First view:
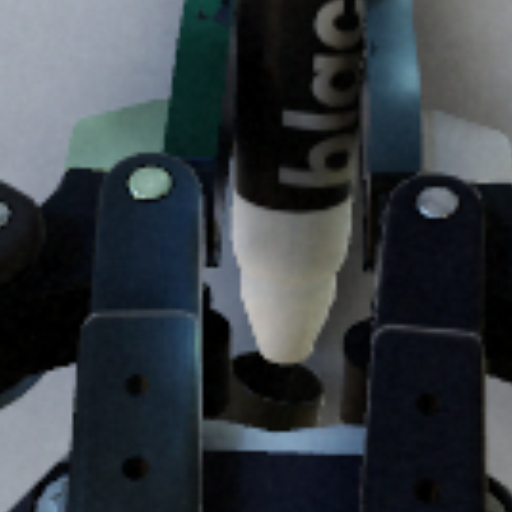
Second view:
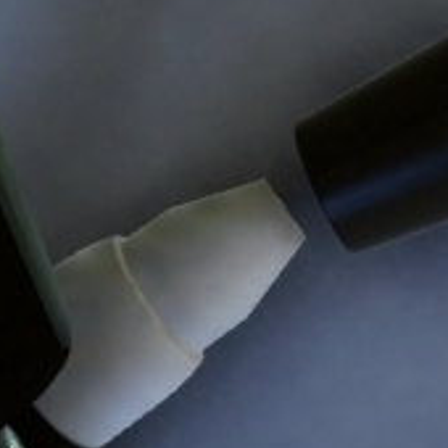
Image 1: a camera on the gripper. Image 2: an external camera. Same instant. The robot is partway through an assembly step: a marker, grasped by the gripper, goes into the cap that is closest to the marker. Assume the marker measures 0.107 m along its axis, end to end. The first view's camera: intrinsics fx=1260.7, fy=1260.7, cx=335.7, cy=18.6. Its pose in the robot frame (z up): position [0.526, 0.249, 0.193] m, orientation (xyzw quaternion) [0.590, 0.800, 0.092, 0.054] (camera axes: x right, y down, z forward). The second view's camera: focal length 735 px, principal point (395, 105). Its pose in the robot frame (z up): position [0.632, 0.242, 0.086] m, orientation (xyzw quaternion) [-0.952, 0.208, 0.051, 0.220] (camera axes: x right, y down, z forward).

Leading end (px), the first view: (284, 349)
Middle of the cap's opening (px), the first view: (276, 378)
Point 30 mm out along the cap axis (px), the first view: (333, 205)
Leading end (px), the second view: (285, 208)
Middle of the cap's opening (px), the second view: (325, 188)
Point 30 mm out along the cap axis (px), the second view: (81, 301)
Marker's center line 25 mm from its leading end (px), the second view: (86, 349)
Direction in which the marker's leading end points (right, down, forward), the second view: [0.80, -0.56, 0.19]
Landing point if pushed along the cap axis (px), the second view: (325, 189)
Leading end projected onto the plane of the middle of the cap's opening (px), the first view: (275, 377)
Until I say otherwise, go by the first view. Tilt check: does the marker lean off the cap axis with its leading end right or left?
Right
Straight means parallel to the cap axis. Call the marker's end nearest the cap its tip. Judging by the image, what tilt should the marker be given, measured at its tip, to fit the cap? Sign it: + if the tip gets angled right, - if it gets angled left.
-13°
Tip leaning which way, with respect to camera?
Away from the camera.
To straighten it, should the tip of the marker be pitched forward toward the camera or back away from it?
The tip should be pitched forward toward the camera.
